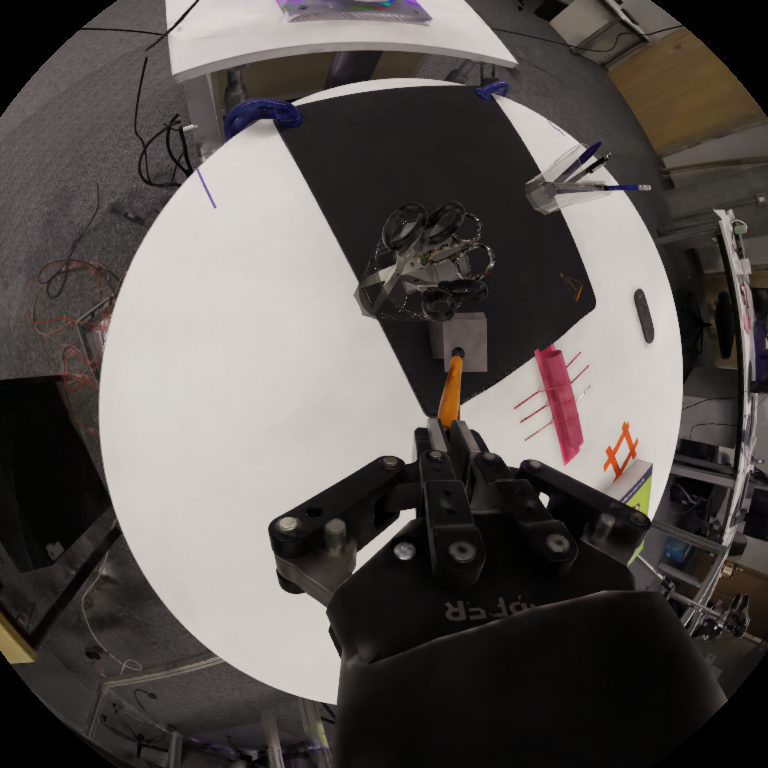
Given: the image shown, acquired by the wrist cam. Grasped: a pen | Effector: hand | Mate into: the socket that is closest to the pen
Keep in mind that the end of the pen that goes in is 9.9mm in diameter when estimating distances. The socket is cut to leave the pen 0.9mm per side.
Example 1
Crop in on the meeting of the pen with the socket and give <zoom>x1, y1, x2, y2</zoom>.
<zoom>400, 320, 500, 420</zoom>
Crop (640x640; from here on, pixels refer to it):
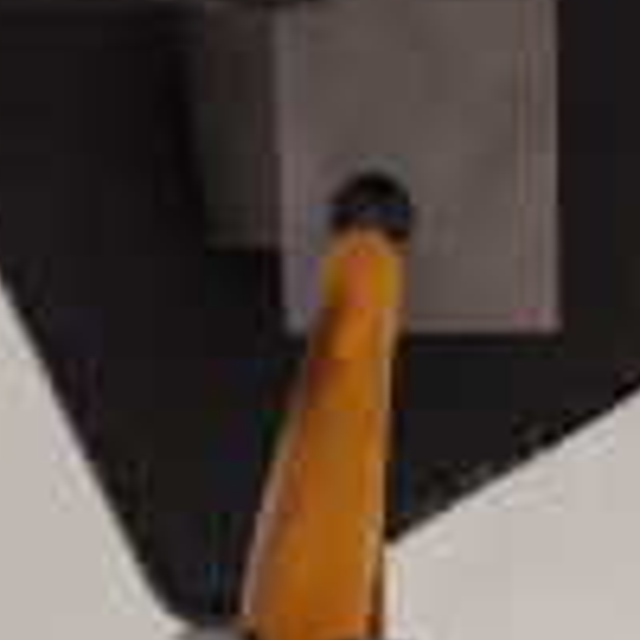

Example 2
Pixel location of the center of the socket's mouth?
(372, 216)

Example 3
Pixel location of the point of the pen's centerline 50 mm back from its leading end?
(347, 371)

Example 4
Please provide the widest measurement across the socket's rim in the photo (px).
85 px

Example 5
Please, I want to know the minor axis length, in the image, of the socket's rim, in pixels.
82 px

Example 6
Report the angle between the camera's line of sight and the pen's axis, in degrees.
21.0°

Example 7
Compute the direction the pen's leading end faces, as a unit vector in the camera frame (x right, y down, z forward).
[0.26, -0.44, 0.86]

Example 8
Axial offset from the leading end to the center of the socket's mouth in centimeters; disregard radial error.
Unclear when looking along the axis: about 0.00 to 2.70 cm. A side view would settle it.

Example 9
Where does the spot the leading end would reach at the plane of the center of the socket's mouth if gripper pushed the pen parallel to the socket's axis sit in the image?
(371, 212)

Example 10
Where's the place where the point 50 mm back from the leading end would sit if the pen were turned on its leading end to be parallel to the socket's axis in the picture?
(357, 324)

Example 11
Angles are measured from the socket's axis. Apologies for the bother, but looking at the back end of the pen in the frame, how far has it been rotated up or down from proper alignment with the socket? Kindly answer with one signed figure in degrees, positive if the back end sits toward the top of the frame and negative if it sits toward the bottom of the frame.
-6.7°

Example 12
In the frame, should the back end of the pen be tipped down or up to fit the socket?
up

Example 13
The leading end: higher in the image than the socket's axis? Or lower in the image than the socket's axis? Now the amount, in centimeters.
higher, 0.05 cm

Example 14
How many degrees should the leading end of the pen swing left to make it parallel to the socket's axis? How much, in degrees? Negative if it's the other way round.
0.8

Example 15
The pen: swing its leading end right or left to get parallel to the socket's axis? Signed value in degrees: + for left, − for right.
0.8
